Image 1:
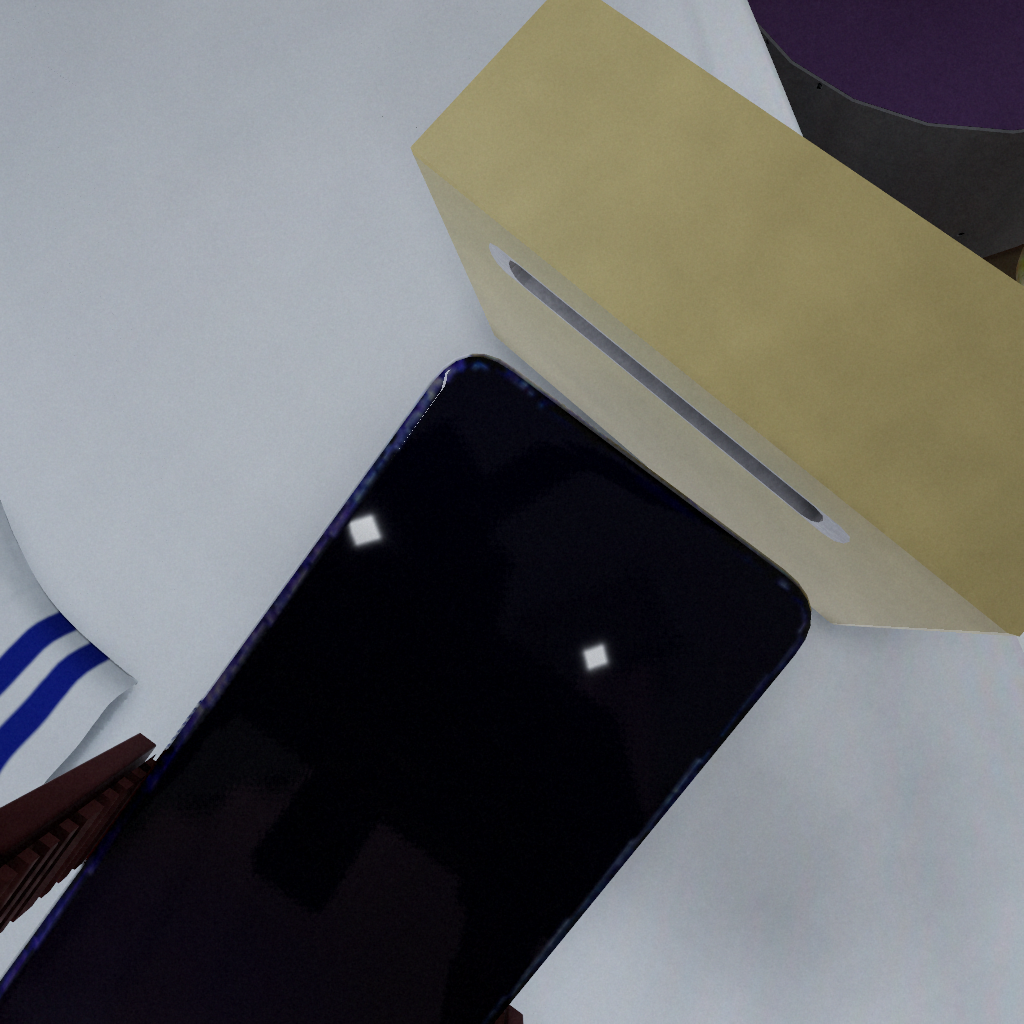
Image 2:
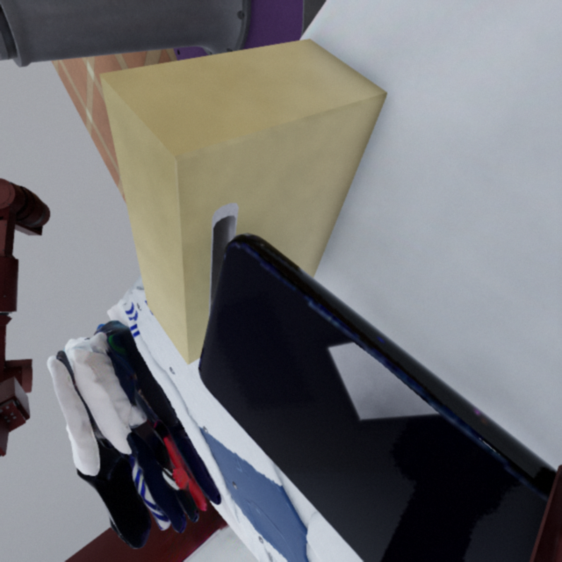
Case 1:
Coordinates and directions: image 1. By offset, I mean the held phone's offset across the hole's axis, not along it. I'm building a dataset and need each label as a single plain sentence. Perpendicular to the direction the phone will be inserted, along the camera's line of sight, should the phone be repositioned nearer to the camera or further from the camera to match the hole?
It should be repositioned further from the camera.
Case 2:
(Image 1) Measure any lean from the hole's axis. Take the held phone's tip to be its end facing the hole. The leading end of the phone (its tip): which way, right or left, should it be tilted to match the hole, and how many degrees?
Right, 5°
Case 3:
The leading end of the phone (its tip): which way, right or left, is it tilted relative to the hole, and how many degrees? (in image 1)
Left, 5°
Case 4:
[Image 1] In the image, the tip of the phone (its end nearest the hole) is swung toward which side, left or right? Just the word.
left
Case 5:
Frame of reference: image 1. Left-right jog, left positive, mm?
9.2 mm
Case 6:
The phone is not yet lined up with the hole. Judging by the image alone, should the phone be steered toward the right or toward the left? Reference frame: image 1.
Toward the left
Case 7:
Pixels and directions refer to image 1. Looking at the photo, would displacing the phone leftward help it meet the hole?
Yes
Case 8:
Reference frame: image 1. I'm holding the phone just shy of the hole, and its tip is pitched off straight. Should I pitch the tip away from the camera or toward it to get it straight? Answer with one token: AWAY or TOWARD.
AWAY
